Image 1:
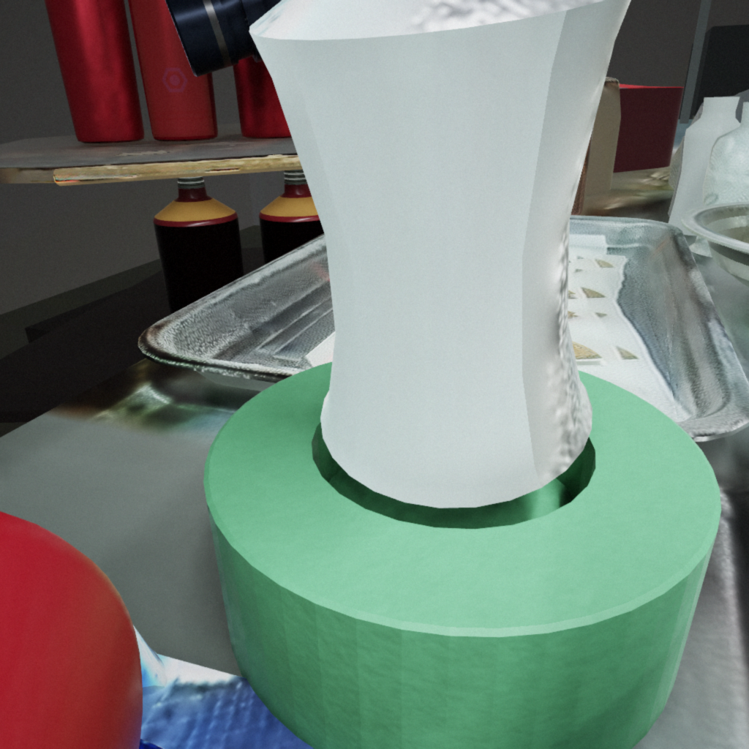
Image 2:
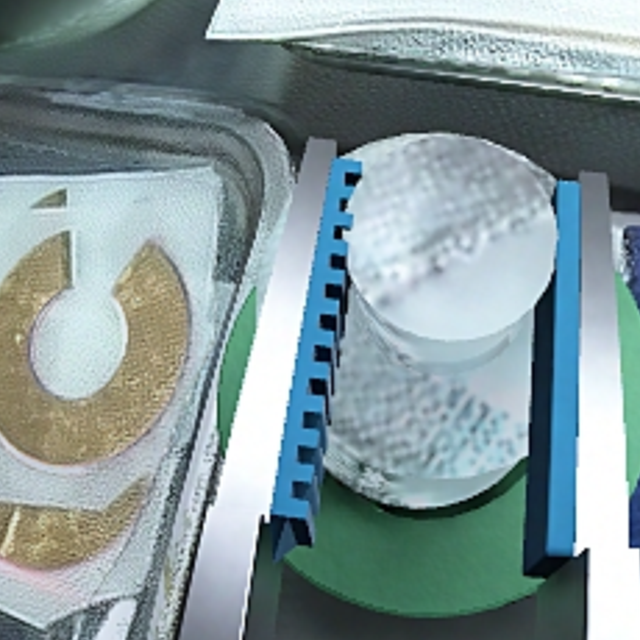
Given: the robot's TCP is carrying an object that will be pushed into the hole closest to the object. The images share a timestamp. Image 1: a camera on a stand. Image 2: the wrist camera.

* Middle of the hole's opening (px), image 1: [450, 437]
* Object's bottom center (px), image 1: [452, 403]
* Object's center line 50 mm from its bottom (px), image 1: [442, 192]
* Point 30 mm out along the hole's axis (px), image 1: [454, 318]
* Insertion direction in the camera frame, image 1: [0.02, 0.91, 0.42]
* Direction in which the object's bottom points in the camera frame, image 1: [0.11, 0.79, 0.61]
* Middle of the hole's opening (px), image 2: [426, 389]
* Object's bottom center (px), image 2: [418, 380]
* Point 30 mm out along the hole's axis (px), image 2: [401, 360]
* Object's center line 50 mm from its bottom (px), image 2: [428, 337]
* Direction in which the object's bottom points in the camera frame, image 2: [-0.09, 0.39, 0.91]
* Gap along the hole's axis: 9.3 mm
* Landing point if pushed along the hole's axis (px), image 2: [426, 389]
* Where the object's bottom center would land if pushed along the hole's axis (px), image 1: [450, 437]

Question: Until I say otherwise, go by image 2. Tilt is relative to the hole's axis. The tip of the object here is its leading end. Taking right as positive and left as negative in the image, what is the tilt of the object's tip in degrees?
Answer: -13°

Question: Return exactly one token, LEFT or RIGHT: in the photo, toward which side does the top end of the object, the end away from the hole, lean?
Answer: RIGHT

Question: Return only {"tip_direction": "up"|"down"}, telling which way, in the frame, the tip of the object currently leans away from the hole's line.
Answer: {"tip_direction": "up"}

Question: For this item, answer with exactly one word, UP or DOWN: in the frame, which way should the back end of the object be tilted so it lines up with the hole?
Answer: UP
